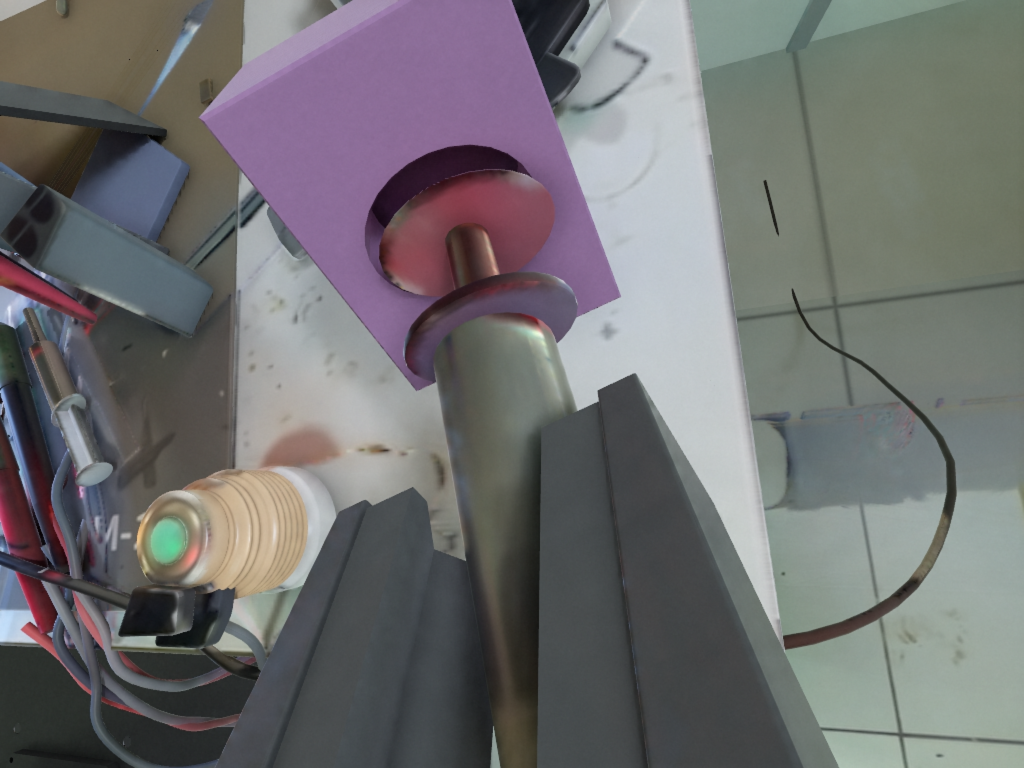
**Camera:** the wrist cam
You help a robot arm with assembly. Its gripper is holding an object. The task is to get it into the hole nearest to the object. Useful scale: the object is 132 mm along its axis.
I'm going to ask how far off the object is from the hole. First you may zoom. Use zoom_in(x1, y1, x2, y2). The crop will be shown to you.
zoom_in(200, 10, 830, 640)
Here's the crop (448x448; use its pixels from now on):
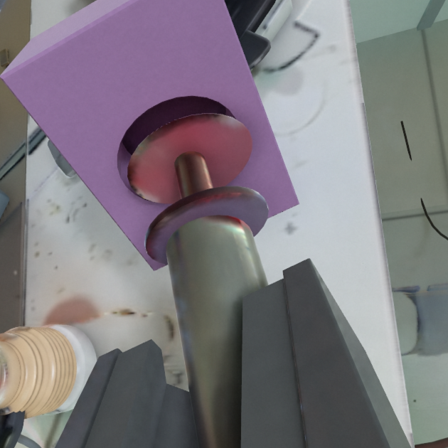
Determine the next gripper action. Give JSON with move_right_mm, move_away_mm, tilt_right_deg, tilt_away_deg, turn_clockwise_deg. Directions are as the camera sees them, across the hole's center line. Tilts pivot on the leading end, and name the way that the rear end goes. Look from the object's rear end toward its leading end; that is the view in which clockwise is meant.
{"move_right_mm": -2.2, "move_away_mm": 0.3, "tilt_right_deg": -1, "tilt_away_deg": -16, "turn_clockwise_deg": 0}
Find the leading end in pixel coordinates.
(188, 157)
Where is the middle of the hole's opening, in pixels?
(179, 154)
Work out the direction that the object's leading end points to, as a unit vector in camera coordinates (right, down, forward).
[-0.21, -0.82, 0.53]
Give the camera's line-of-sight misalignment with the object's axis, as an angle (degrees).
42.1°
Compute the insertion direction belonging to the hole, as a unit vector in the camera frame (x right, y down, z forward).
[-0.16, -0.64, 0.75]
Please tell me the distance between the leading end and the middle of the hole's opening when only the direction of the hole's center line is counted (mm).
3.6 mm
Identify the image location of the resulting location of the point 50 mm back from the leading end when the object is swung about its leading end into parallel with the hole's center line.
(219, 288)
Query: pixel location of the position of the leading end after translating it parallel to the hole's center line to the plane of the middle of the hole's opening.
(187, 151)
